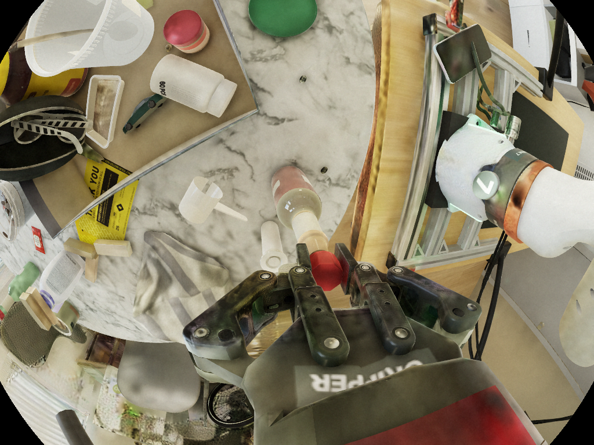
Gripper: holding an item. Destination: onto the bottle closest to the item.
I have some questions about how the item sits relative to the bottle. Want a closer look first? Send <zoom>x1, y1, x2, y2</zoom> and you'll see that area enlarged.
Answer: <zoom>270, 210, 370, 310</zoom>
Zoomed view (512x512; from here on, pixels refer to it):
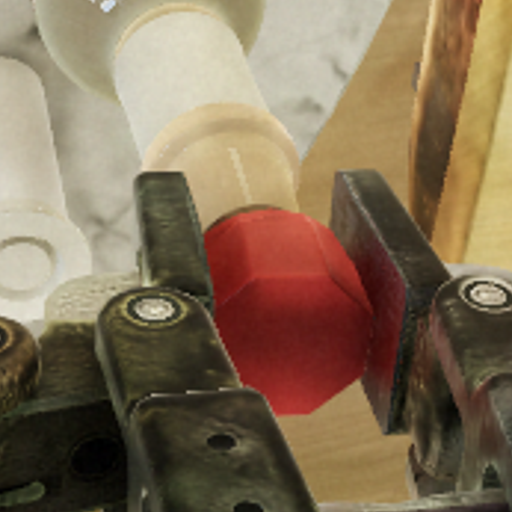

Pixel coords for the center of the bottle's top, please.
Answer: (250, 251)

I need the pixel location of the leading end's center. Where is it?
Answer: (263, 282)

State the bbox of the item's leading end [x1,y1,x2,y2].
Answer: [177, 208, 348, 350]

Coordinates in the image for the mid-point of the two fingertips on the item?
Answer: (251, 231)

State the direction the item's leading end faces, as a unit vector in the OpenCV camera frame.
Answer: [-0.08, -0.43, 0.90]

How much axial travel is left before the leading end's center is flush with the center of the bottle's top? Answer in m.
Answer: 0.017 m

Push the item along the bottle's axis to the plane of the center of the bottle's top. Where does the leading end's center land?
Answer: (236, 211)

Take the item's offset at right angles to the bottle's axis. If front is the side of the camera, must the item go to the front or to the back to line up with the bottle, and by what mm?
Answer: To the back, 8 mm.

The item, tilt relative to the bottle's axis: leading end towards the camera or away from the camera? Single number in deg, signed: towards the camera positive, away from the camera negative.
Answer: -6

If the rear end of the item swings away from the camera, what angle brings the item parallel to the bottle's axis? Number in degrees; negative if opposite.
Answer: 6
